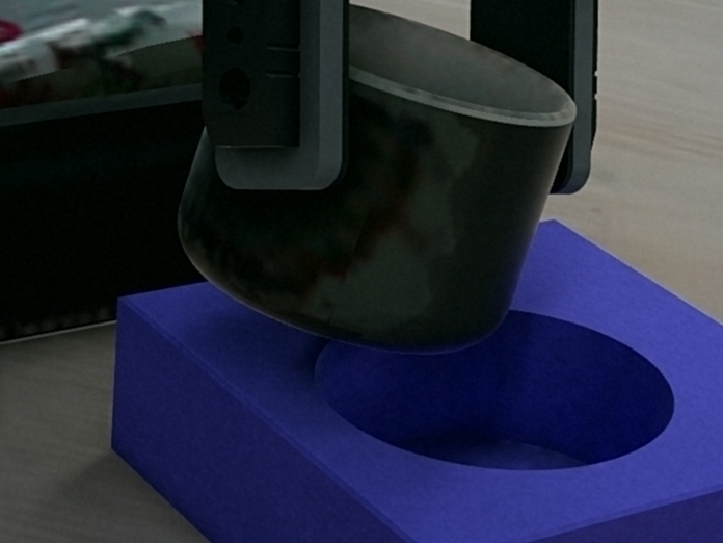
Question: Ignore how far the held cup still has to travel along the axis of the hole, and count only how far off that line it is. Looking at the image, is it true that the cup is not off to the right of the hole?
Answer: Yes
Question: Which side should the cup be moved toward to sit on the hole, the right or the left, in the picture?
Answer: right
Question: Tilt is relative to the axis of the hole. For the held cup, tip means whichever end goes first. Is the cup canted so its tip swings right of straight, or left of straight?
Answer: Left
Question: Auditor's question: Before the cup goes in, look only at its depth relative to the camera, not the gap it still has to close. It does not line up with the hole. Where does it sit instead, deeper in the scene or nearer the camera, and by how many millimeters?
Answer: Deeper in the scene, 4 mm
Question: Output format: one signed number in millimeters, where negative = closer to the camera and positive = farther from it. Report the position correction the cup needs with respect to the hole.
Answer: -4
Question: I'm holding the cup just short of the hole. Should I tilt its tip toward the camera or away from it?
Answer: Away from the camera.
